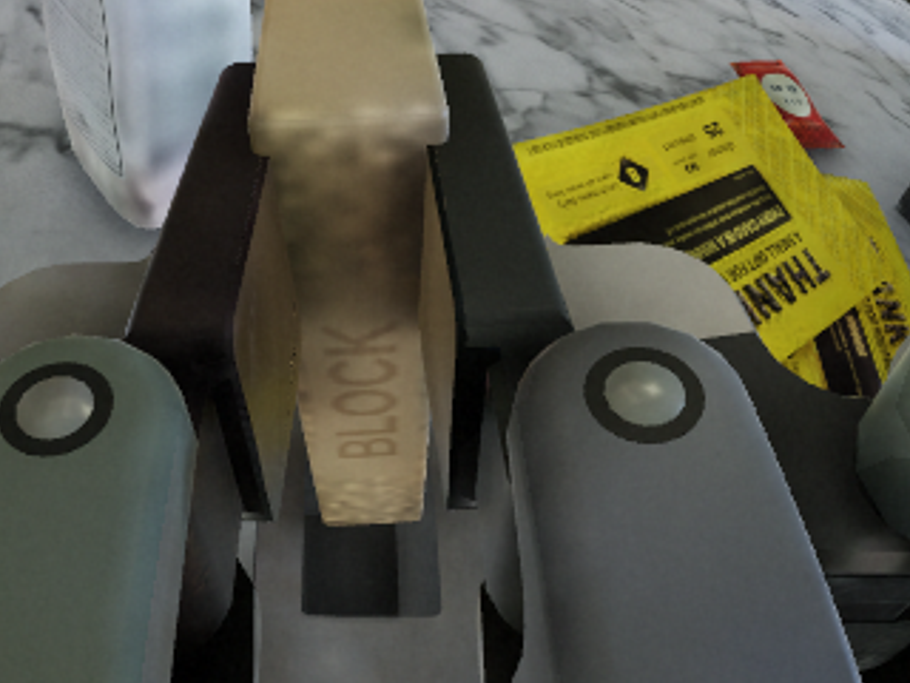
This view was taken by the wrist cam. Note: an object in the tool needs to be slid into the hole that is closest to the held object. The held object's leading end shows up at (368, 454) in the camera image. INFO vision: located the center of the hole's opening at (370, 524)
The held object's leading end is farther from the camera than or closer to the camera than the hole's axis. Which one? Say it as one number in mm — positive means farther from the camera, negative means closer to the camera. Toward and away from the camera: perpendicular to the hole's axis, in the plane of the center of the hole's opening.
10.0
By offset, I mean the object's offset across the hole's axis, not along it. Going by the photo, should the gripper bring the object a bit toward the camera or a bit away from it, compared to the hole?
A bit toward the camera, 10.0 mm.
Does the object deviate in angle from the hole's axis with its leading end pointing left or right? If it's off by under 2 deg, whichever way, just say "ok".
Right
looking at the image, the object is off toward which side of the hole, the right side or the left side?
the left side
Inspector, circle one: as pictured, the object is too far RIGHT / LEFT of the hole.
Left
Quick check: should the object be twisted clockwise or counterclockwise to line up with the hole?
clockwise
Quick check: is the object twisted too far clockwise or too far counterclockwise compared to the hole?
counterclockwise
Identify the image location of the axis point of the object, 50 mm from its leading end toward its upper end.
(355, 239)
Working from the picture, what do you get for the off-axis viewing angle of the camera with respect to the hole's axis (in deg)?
21.5 deg
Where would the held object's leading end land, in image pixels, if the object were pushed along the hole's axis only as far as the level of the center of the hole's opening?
(365, 464)
